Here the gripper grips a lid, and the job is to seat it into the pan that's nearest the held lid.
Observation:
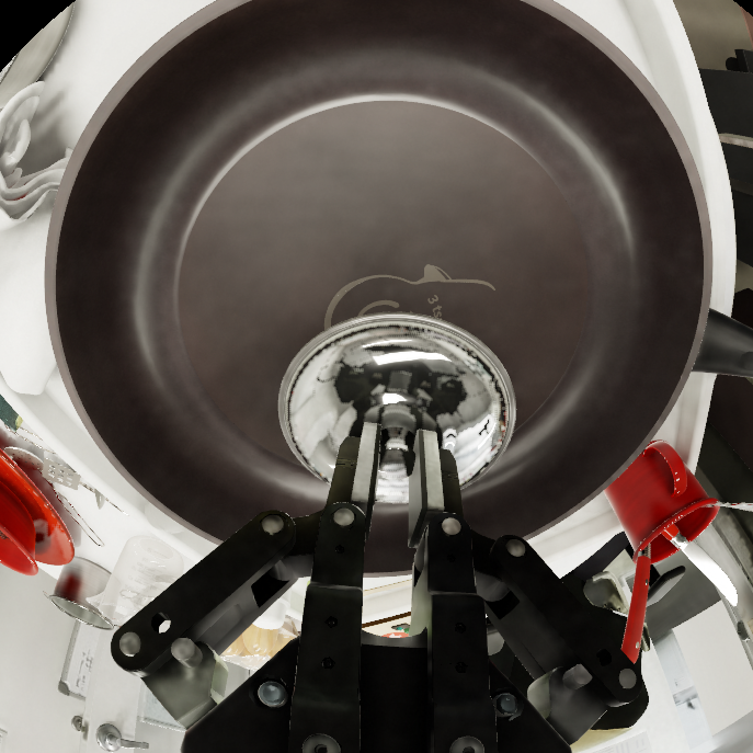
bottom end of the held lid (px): (396, 424)
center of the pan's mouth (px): (403, 385)
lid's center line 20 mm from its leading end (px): (394, 459)
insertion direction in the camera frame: [-0.11, -0.63, 0.77]
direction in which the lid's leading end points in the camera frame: [0.02, -0.62, 0.78]
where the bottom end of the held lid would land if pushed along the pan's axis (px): (394, 413)
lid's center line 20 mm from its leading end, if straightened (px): (401, 460)
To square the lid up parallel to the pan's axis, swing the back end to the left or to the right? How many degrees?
right, 7 deg
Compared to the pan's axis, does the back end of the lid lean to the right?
no
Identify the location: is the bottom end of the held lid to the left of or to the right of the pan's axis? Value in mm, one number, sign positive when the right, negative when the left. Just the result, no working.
-5.2
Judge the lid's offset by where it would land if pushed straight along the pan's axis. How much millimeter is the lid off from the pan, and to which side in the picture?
5.2 mm to the left
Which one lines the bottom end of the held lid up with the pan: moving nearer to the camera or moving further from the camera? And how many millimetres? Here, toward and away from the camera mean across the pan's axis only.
nearer, 13.0 mm
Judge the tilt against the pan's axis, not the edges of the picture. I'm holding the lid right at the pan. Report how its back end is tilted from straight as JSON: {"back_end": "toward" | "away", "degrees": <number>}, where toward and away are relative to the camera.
{"back_end": "toward", "degrees": 2}
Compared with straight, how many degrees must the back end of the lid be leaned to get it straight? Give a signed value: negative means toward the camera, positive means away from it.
+2°
